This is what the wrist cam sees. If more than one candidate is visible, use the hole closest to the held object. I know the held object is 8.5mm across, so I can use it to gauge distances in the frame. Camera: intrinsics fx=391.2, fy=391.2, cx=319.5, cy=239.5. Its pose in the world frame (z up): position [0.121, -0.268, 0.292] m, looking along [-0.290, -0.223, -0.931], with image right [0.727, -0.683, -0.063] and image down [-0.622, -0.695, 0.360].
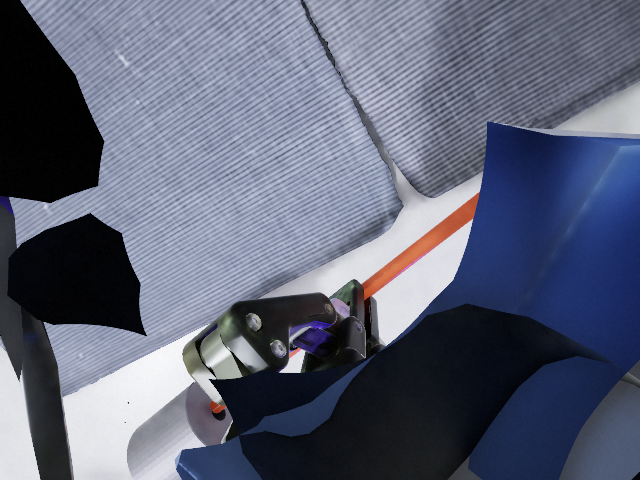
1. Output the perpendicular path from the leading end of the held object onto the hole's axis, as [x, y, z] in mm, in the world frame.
[0.0, -4.2, 0.0]
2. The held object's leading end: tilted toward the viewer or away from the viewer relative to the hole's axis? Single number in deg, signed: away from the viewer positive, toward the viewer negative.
-0.2
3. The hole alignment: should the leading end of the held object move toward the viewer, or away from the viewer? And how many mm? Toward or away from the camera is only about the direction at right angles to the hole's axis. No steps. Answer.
away, 1.8 mm
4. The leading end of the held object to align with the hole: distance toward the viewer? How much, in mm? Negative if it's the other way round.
-1.8
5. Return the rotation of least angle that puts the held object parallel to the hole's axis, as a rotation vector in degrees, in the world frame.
[0, 0, 0]
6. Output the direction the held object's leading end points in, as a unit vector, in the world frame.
[-1.00, 0.00, 0.00]
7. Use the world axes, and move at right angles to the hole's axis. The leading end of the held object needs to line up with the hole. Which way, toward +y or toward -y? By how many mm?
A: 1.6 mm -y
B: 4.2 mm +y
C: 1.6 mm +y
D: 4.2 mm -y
D
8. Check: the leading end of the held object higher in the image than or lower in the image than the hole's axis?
higher
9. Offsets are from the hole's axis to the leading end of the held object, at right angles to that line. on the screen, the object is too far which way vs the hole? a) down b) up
b
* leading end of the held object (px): [215, 406]
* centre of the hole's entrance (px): [218, 411]
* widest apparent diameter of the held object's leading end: 14 px
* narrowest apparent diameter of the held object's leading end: 10 px
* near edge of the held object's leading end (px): [211, 409]
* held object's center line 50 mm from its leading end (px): [270, 364]
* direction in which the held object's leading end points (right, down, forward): [-0.73, 0.62, 0.29]
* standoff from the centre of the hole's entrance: 1.5 mm
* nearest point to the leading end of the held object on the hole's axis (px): [220, 410]
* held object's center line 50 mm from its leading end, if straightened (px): [270, 364]
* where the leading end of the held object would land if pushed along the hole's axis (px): [213, 407]
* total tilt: 0.3°
